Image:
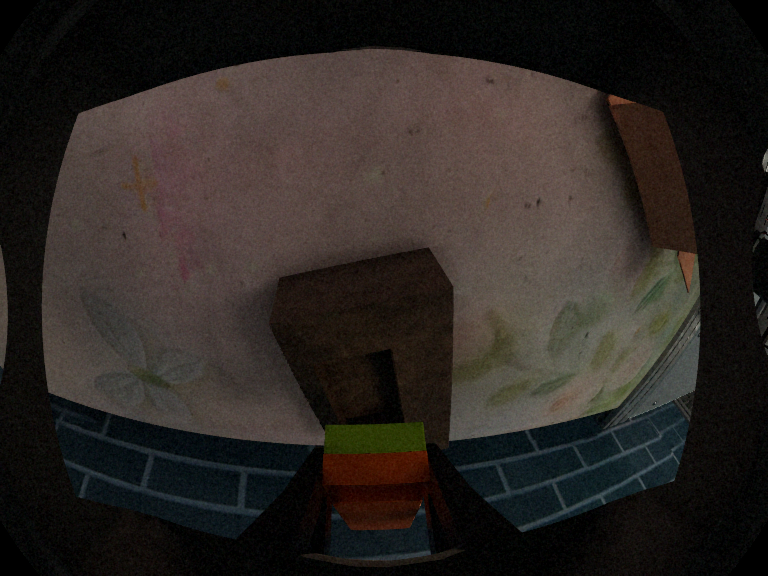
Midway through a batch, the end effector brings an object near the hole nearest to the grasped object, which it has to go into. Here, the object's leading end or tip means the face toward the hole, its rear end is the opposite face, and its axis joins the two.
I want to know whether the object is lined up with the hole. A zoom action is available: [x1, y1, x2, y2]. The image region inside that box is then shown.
[170, 220, 500, 550]
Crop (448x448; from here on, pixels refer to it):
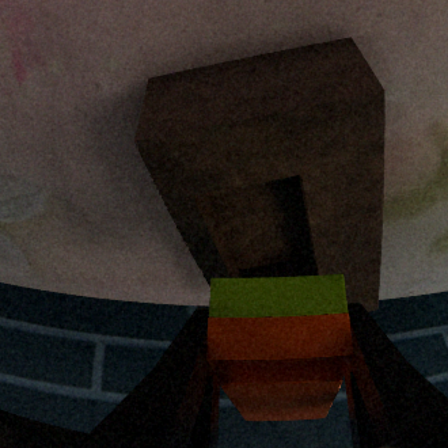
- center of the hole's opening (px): (266, 248)
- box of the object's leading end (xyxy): [210, 273, 343, 356]
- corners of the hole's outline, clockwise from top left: (193, 195), (301, 174), (320, 284), (241, 299)
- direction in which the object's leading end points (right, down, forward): [-0.04, -0.60, 0.80]
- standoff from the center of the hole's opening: 29.7 mm
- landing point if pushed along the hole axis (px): (267, 245)
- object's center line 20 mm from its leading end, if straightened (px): (291, 388)
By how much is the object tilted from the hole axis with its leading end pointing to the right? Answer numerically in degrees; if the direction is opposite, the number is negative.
+7
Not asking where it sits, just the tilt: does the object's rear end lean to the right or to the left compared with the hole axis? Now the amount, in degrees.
left, 7°
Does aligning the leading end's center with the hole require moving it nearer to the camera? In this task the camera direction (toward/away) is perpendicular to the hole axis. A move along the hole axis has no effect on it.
no
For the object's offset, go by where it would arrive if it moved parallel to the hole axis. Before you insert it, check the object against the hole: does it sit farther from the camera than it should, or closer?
Closer
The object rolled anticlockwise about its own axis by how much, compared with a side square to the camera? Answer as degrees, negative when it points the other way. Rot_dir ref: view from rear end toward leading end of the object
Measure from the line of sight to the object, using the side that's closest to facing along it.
+1
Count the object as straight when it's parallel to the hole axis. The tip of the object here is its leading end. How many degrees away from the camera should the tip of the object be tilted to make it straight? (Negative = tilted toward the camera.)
4°
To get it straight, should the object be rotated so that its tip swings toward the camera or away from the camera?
Away from the camera
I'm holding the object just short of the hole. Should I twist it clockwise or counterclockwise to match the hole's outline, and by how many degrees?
Counterclockwise, 7 degrees.
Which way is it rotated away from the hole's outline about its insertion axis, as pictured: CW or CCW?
CW
